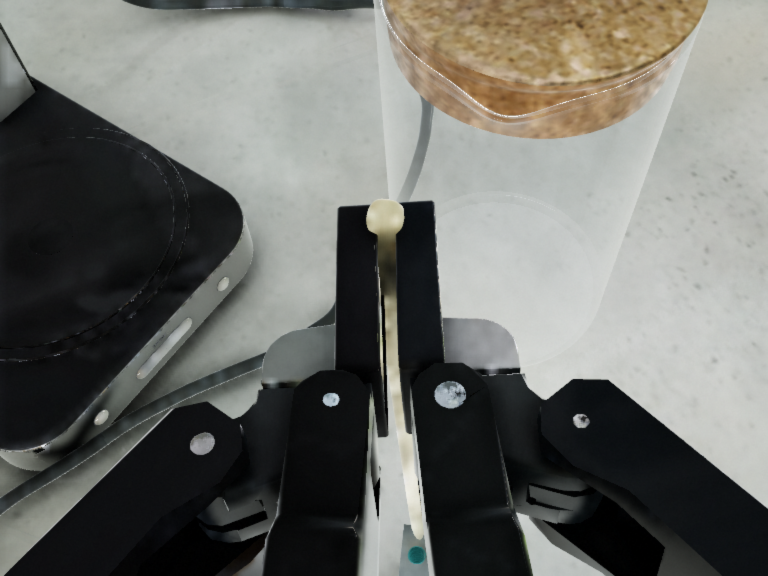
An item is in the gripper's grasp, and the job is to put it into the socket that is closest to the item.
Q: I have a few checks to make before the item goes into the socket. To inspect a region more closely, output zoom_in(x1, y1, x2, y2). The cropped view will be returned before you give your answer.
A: zoom_in(360, 476, 460, 576)
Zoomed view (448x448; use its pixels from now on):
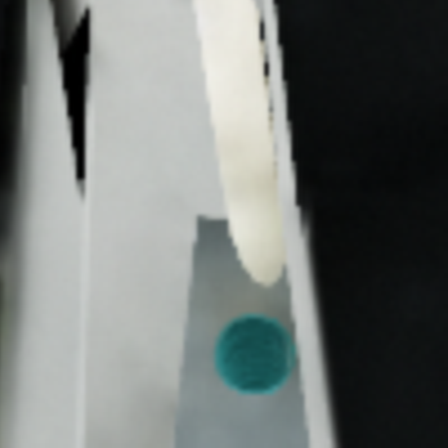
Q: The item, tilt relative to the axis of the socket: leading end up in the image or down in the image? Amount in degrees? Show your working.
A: Leading end at (265, 272)
50 mm back along its center line: (247, 108)
If it were straight, that would be at (259, 103)
The difference has a component of 4.6 px down in the image
At about 12.81 px/mm, that's 4.6 / 12.81 = 0.4 mm
Its top leans asin(0.4 / 50) = 0° that way
=> 0°
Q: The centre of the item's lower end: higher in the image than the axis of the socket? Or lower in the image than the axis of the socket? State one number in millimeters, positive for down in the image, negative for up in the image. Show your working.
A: Leading end at (265, 272), socket at (254, 354)
Gap along the axis ≈ 3.0 mm
Pushed straight in, it lands at (266, 281)
Its miss has a component of 73.6 px up in the image
Scale that way ≈ 11.47 px/mm
Offset = 73.6 / 11.47 = 6.4 mm
=> -6.4
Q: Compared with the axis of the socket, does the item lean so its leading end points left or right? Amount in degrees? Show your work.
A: Leading end at (265, 272)
50 mm back along its center line: (247, 108)
If it were straight, that would be at (259, 103)
The difference has a component of 11.7 px left
At about 13.0 px/mm, that's 11.7 / 13.0 = 0.9 mm
Its top leans asin(0.9 / 50) = 1° that way, so its leading end points right
=> Right, 1°
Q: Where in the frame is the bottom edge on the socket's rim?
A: (255, 392)
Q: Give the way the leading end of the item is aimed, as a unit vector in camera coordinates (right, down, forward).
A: [0.06, 0.50, 0.86]
